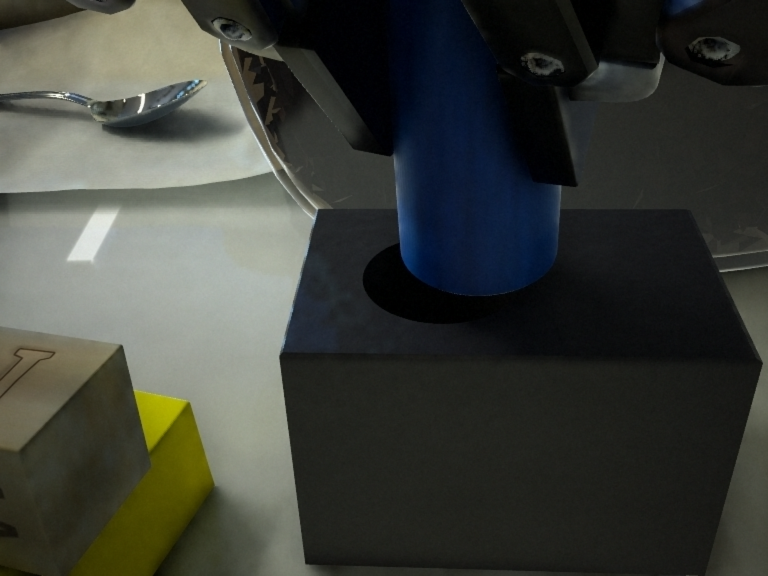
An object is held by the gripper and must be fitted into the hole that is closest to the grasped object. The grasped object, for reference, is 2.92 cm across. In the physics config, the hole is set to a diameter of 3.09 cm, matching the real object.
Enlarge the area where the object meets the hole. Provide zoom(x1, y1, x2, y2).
zoom(300, 20, 740, 460)
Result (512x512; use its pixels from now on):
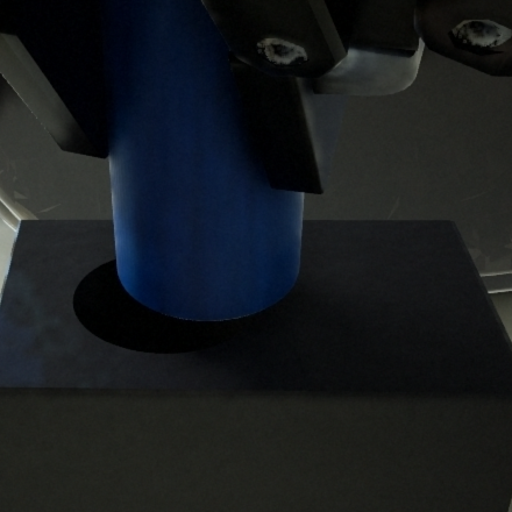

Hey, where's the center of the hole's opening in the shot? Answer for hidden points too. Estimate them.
[164, 298]

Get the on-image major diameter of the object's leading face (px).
181 px

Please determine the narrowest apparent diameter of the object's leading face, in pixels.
106 px

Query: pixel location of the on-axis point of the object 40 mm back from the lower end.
[206, 28]

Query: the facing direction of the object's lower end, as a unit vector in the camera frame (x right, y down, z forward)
[0.07, 0.78, 0.62]

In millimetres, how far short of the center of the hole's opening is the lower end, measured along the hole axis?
8 mm

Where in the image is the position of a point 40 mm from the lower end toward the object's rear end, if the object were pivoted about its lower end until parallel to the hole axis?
[215, 20]

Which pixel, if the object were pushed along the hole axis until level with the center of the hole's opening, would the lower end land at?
[205, 306]

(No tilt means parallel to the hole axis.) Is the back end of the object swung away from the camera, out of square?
No

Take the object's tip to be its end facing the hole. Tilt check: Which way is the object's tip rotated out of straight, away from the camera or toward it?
The tip is rotated 4° away from the camera.

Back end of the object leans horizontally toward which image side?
Left

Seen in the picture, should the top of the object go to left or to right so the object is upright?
right

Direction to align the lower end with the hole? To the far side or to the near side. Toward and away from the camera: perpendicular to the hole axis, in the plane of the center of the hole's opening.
far side
